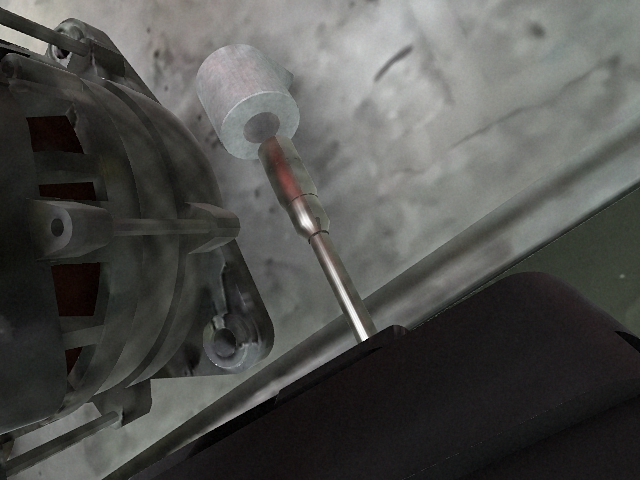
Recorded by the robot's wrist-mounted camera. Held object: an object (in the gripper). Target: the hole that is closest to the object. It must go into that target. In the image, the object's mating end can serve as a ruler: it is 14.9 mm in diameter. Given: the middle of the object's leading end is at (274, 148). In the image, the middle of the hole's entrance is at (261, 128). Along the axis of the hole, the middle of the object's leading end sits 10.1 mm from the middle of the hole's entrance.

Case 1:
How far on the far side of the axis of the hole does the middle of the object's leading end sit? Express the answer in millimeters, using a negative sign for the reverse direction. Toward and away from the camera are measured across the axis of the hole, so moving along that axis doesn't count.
2.5

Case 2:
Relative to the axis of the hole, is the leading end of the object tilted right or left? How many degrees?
right, 3°

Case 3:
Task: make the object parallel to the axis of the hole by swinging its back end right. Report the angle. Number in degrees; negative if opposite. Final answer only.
3

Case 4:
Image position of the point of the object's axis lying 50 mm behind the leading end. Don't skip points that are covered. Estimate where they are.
(323, 248)

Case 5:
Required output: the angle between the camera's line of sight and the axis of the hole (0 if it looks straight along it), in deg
46°

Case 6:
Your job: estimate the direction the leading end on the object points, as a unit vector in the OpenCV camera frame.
[-0.39, -0.79, 0.47]

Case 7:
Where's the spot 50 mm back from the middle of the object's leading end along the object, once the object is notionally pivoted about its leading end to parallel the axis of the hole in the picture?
(330, 245)

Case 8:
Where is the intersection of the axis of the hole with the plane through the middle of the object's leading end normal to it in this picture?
(271, 144)

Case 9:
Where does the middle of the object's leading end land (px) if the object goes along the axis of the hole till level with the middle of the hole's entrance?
(264, 131)
